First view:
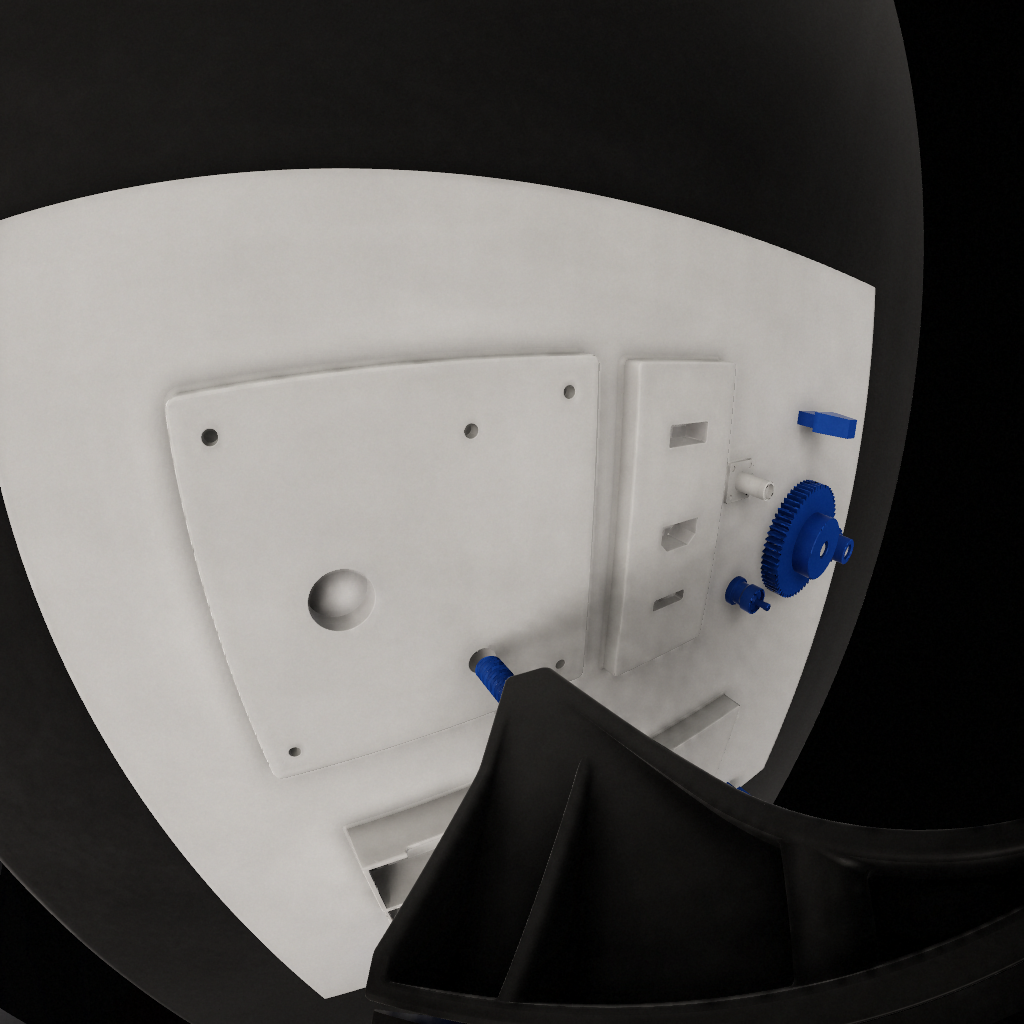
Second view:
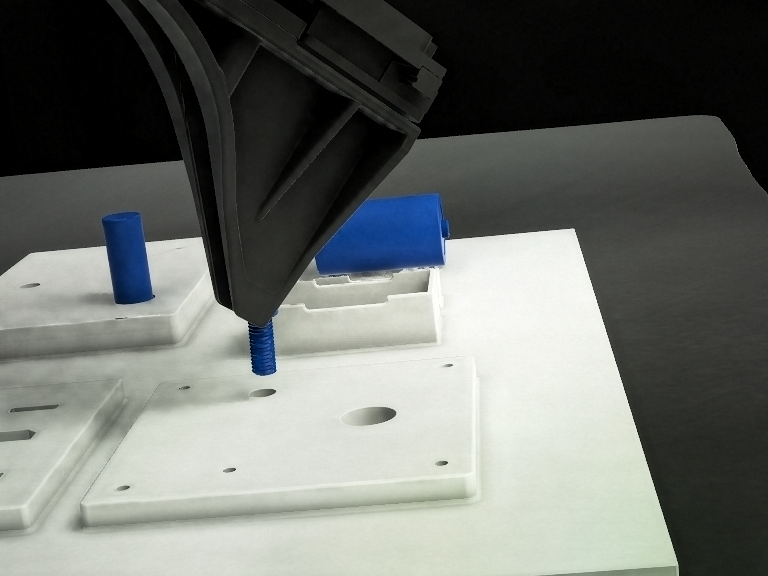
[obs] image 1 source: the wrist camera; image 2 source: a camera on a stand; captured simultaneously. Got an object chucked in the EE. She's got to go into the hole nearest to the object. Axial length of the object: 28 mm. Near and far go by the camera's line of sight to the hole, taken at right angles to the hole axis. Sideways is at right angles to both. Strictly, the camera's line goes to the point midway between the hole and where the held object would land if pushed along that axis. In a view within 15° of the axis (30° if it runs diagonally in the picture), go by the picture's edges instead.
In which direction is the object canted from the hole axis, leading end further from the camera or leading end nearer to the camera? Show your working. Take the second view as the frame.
Leading end at (264, 371)
10 mm back along its center line: (261, 342)
If it were straight, that would be at (260, 342)
The difference has a component of 0.9 px nearer to the camera
At about 0.82 px/mm, that's 0.9 / 0.82 = 1.1 mm
Its rear end leans asin(1.1 / 10) = 6° that way, so its leading end points further from the camera
So: further

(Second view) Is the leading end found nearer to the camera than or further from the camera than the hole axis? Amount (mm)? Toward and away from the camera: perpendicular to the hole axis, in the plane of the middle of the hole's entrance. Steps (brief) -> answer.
The second view: leading end at (264, 371), hole at (262, 392)
The first view: leading end at (488, 667), hole at (482, 661)
Let g be the gap along the axis, d the offset away from the second view's camera, and s the offset to the right in the second view
s ≈ 1.5 mm
In the second view it looks 6.9 mm out along the axis: 0.95 g + 0.3 d = 6.9
In the first view it looks 2.4 mm out along the axis: 0.7 g + 0.68 d - 0.22 s = 2.4
Solving: g = 8.9 mm, d = -5.1 mm
So: nearer, 5.1 mm

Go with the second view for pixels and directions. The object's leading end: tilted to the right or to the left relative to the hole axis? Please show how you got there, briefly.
Leading end at (264, 371)
10 mm back along its center line: (261, 342)
If it were straight, that would be at (260, 342)
The difference has a component of 1.3 px to the right
At about 3.09 px/mm, that's 1.3 / 3.09 = 0.4 mm
Its rear end leans asin(0.4 / 10) = 2° that way, so its leading end points to the left
So: left
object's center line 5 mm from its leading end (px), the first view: (495, 675)
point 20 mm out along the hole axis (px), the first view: (515, 699)
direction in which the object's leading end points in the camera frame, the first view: [-0.43, -0.22, 0.87]
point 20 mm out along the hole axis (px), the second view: (254, 335)
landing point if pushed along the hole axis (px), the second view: (267, 396)
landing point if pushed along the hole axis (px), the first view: (474, 651)
